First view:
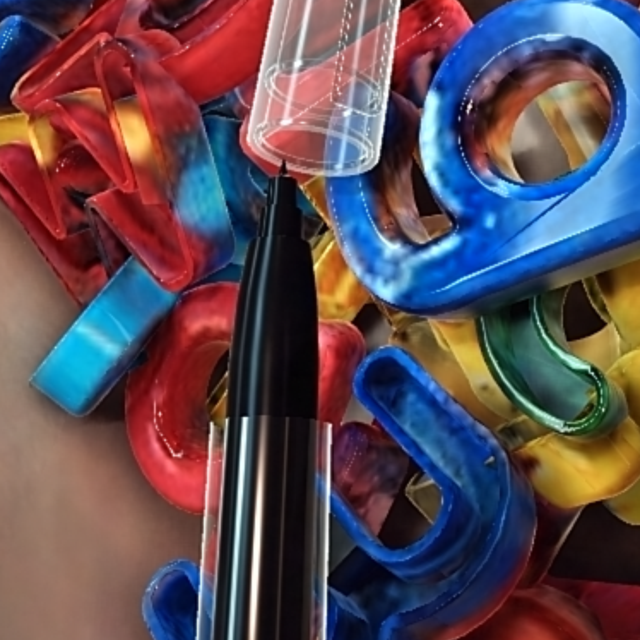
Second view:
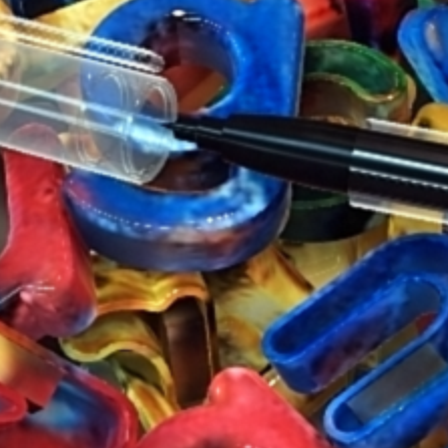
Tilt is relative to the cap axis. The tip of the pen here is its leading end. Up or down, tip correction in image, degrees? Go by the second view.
Up 4°
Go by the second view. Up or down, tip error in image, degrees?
Down 4°
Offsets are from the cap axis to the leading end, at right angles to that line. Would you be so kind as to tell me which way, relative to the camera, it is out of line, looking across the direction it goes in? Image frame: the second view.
Toward the camera
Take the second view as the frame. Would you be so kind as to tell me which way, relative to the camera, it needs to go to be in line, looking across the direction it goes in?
Away from the camera
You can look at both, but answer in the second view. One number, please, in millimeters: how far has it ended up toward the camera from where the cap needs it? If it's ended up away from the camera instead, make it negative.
+2.5 mm
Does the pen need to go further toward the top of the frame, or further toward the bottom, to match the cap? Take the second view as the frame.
Further toward the bottom
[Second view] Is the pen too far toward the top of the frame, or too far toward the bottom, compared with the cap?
Too far toward the top
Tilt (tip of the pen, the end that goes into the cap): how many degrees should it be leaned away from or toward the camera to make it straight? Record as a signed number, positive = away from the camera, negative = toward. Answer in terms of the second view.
6°
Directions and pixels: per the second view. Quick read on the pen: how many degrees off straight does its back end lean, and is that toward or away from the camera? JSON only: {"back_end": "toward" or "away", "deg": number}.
{"back_end": "away", "deg": 6}
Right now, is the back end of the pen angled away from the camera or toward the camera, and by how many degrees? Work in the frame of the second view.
Away from the camera, 6 degrees
